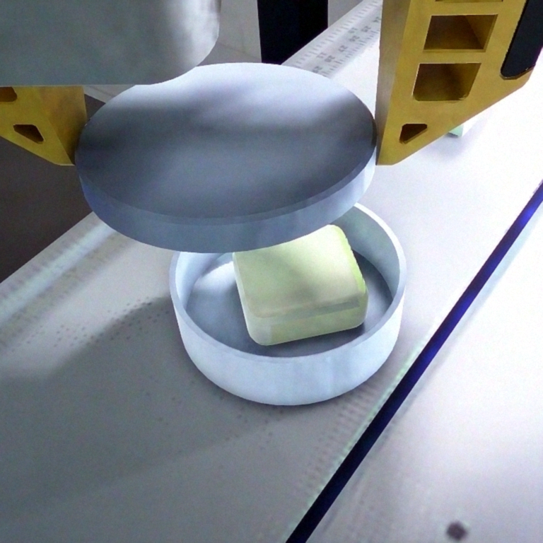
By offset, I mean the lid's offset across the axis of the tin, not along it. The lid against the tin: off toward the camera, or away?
away
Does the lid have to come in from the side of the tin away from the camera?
Yes
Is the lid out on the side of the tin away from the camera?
Yes
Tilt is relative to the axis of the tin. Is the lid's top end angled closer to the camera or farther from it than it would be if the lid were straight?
It's angled farther from the camera.
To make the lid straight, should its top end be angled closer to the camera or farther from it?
It should be angled closer to the camera.
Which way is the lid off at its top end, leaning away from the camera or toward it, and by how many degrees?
Away from the camera, 5°
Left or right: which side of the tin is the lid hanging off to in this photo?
left
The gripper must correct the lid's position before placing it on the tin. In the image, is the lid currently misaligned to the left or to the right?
To the left
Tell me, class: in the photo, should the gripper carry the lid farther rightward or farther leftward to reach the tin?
It should carry it farther rightward.
